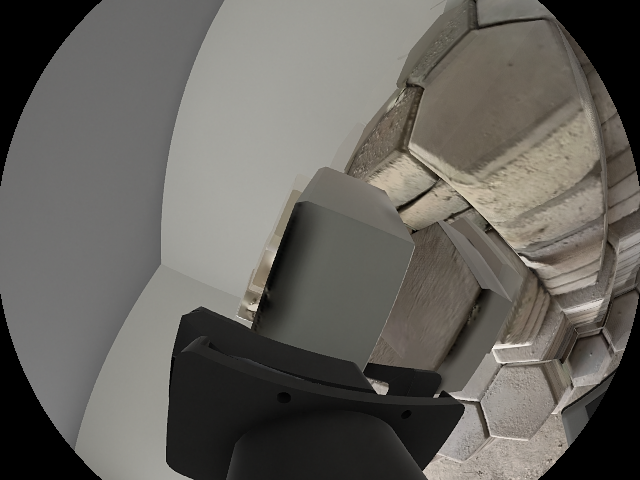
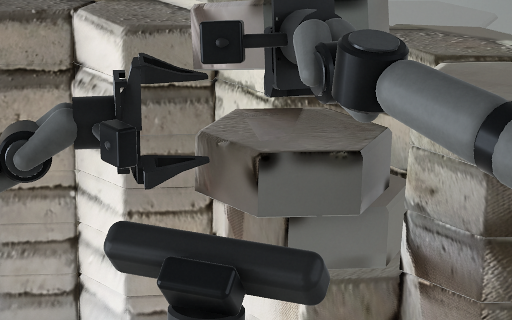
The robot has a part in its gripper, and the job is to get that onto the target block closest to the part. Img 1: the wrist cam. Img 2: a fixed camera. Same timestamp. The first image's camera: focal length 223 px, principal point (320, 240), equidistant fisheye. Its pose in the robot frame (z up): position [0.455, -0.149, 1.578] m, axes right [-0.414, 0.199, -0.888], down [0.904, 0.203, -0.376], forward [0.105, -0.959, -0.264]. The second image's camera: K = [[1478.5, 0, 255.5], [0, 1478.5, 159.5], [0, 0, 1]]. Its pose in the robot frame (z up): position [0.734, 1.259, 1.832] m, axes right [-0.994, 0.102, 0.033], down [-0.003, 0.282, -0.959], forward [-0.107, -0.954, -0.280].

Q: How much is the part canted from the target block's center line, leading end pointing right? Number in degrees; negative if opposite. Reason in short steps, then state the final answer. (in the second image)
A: Leading end at (293, 64)
10 mm back along its center line: (293, 55)
If it were straight, that would be at (294, 56)
The difference has a component of 0.8 px left
At about 0.9 px/mm, that's 0.8 / 0.9 = 0.9 mm
Its rear end leans asin(0.9 / 10) = 5° that way, so its leading end points right
So: 5

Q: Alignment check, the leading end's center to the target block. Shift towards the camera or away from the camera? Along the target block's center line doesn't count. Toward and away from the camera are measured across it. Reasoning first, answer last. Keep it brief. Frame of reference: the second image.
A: The second image: leading end at (293, 64), target block at (295, 128)
The first image: leading end at (349, 296), target block at (401, 304)
Let g be the gap along the axis, d the offset away from the second image's camera, and s the offset to the right in the second image
s ≈ -4.7 mm
In the second image it looks 71.0 mm out along the axis: 0.97 g + 0.26 d = 71.0
In the first image it looks 51.5 mm out along the axis: 0.76 g + 0.6 d - 0.26 s = 51.5
Solving: g = 76.8 mm, d = -13.5 mm
So: Away

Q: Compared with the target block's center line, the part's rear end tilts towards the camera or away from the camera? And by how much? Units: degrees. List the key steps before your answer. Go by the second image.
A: If it were straight, the part would be seen about 77° from end-on
It's seen about 88° from end-on
Its rear end leans 88 - 77 = 11° away from the camera, so its leading end points towards the camera
So: Away, 11°
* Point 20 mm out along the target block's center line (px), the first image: (389, 300)
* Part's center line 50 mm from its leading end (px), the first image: (301, 280)
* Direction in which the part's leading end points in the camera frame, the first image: [0.93, 0.35, 0.07]
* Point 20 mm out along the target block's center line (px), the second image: (295, 111)
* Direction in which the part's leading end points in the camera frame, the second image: [0.05, 0.99, 0.10]
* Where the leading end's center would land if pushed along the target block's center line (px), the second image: (290, 131)
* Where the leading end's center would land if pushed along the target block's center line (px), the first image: (404, 313)
